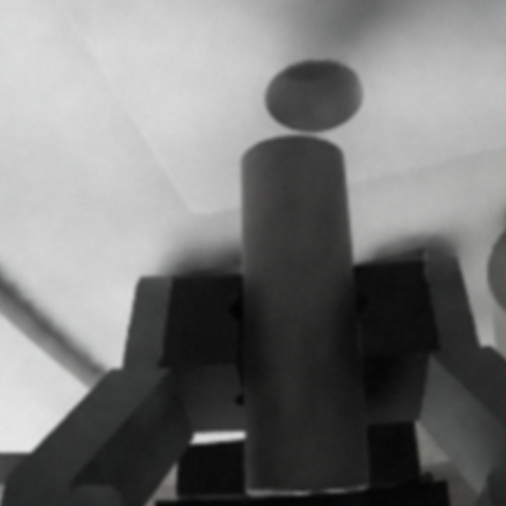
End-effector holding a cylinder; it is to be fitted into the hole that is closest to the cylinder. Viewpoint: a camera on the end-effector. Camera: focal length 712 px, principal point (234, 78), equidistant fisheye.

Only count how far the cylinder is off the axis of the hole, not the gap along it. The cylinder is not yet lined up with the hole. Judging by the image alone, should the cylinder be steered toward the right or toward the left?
Toward the right
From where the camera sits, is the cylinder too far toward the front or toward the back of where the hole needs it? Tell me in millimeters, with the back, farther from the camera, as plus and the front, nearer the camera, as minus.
-2.3 mm
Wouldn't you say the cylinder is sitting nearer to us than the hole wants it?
Yes
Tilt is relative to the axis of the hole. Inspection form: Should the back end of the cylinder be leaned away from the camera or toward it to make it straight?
The back end should be leaned 14° toward the camera.
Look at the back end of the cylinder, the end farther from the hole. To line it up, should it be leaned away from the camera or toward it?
Toward it
